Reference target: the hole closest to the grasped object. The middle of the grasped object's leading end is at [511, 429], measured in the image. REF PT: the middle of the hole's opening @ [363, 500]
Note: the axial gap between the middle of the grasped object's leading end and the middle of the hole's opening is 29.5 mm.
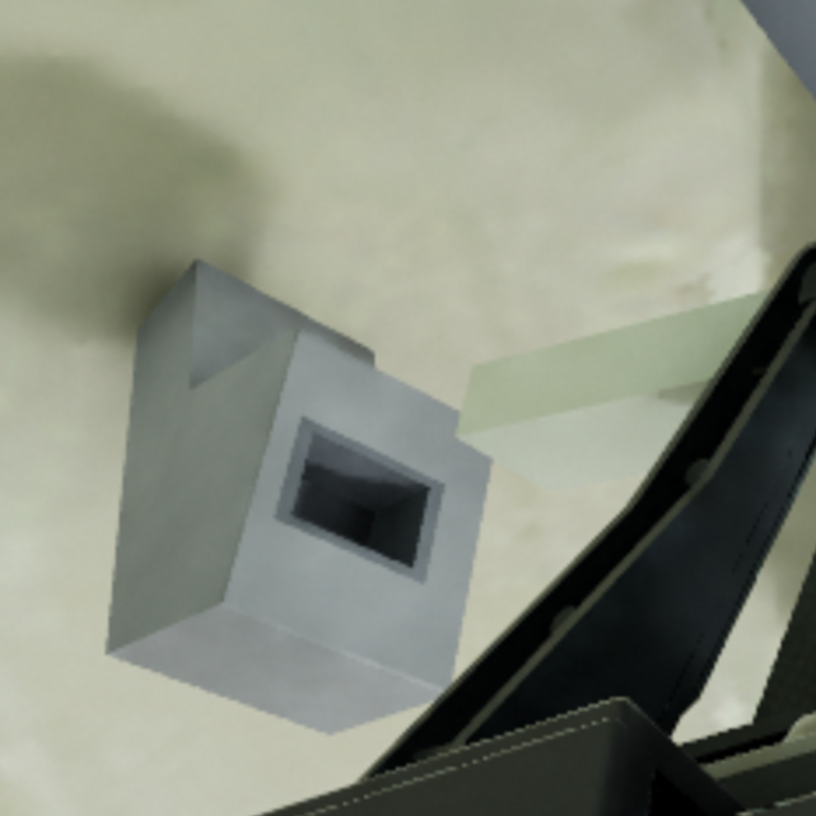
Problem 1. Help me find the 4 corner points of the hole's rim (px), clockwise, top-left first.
[313, 431], [429, 487], [413, 568], [291, 515]
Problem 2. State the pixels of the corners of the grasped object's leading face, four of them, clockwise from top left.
[472, 365], [563, 423], [549, 492], [455, 436]
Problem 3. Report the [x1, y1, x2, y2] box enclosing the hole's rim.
[291, 431, 429, 568]
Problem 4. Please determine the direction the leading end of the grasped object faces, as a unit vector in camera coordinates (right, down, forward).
[-0.79, 0.25, 0.56]
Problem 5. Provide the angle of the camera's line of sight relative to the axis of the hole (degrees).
38
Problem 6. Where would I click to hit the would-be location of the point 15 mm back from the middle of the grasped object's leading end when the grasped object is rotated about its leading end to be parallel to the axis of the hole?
[596, 390]
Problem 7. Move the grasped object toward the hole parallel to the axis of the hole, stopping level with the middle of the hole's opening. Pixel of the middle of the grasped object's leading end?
[364, 498]
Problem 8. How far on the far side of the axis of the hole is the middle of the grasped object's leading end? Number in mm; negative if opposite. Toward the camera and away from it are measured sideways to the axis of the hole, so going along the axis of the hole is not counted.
+0.4
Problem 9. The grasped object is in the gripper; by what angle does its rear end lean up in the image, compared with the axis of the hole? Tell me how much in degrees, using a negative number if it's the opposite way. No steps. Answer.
-9
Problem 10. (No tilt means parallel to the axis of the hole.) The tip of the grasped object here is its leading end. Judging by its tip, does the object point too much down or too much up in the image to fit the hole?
up
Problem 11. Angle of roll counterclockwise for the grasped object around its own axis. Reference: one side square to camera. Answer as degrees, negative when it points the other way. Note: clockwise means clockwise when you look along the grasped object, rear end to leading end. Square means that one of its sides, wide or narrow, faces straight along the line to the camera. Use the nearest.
-33
